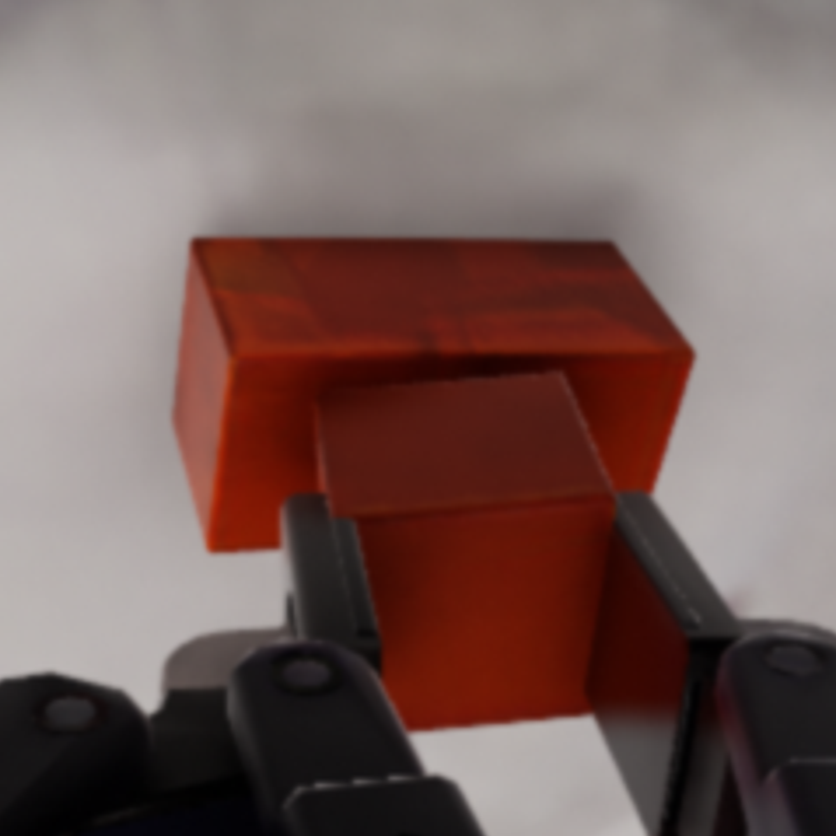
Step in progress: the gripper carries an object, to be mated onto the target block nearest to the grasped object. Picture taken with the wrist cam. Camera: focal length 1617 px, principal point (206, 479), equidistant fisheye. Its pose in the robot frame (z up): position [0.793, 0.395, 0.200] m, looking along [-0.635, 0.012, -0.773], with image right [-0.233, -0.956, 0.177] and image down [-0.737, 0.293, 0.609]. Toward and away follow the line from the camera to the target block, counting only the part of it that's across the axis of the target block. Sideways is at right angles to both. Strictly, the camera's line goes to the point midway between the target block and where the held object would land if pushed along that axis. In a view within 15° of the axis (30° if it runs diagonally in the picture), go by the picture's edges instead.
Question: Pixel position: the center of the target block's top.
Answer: (455, 453)
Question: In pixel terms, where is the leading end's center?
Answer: (441, 486)
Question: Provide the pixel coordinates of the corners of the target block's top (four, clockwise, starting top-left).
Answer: (229, 355), (700, 350), (641, 536), (205, 557)
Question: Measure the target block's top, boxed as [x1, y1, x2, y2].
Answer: [205, 350, 700, 557]
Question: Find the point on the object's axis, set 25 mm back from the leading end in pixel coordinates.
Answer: (472, 609)
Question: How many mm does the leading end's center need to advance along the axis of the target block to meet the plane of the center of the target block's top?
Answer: 5 mm
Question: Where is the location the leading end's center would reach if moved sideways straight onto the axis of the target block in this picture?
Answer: (467, 478)
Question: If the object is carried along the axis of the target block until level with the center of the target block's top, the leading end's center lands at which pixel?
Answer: (430, 461)
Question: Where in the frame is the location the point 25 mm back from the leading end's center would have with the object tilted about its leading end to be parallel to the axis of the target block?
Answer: (508, 629)
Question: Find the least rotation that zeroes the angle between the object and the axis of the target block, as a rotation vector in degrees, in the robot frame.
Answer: [8, -10, 0]
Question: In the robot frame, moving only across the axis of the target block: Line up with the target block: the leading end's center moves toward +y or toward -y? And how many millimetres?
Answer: -y, 3 mm
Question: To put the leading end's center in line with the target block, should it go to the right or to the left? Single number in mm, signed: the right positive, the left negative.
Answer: 3
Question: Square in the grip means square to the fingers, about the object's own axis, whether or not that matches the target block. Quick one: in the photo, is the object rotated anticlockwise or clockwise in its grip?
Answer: It's rotated anticlockwise in its grip.
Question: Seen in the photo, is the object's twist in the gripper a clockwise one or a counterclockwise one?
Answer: It's a counterclockwise twist.
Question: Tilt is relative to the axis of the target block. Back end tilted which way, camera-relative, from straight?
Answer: Toward the camera.
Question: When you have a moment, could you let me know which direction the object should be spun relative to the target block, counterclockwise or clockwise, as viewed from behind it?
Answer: Clockwise
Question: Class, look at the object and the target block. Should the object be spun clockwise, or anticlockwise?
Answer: clockwise
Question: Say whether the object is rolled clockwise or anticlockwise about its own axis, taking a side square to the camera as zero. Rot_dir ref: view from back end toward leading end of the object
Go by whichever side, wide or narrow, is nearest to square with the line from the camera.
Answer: Clockwise
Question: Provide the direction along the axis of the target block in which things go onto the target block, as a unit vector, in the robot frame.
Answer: [0.00, 0.00, -1.00]
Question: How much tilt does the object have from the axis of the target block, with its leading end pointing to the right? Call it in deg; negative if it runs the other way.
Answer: 6
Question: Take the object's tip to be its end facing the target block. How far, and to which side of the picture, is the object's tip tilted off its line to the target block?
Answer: 6° to the right
